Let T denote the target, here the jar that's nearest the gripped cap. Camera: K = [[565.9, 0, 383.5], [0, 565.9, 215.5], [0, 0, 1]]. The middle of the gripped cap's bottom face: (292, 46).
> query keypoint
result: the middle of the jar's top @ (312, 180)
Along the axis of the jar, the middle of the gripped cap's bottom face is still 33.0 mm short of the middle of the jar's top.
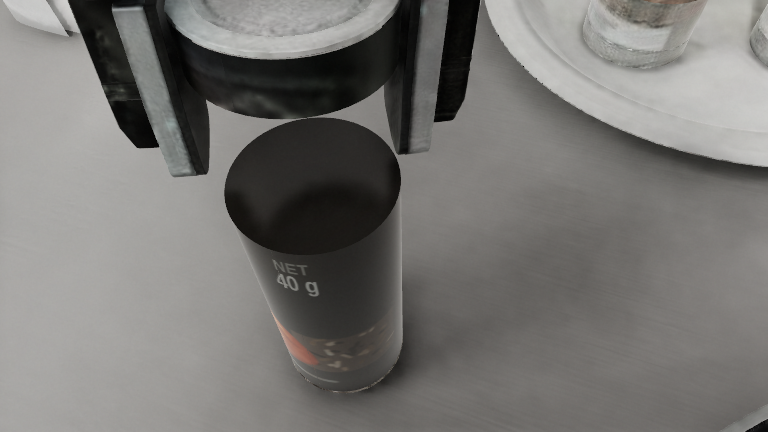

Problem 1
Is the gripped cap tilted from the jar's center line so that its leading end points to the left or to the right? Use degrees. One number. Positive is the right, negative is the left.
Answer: -3
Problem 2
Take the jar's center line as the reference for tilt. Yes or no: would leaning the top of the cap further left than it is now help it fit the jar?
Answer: yes
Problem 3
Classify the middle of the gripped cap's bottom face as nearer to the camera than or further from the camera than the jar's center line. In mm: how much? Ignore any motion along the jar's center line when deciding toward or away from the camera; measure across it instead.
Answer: further, 5.0 mm
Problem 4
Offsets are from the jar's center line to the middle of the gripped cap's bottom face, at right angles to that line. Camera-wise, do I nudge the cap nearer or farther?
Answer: nearer
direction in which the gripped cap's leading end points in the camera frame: [-0.01, 0.62, 0.78]
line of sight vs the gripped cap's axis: 56°
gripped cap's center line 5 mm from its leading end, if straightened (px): (287, 23)
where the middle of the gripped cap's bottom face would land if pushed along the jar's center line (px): (315, 162)
